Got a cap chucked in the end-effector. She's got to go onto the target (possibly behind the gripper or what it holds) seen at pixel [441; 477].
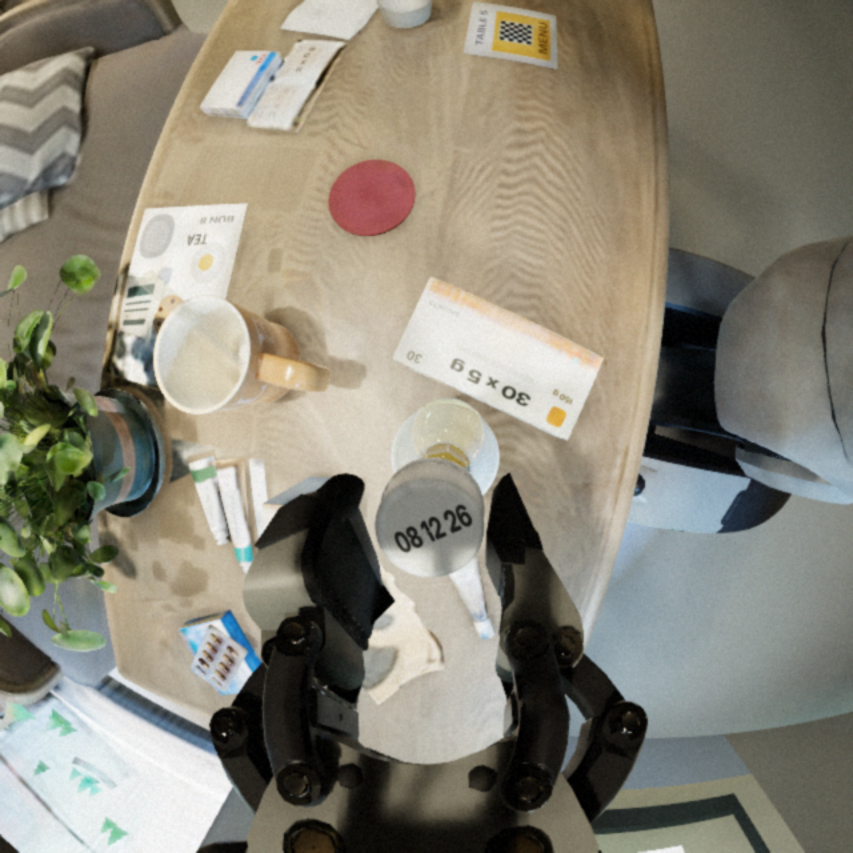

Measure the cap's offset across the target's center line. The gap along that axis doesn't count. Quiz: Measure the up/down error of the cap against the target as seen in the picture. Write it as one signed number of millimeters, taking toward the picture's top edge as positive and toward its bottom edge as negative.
+3.1 mm
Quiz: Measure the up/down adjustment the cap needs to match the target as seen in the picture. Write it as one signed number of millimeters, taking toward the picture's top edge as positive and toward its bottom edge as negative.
-3.1 mm
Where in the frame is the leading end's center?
(433, 505)
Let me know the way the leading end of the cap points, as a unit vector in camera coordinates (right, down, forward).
[0.07, -0.15, 0.99]
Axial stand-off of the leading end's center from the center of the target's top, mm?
Hard to tell when looking along the axis: probably 53 to 73 mm. A look from the side would help.
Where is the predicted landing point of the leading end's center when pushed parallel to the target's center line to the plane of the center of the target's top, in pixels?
(438, 471)
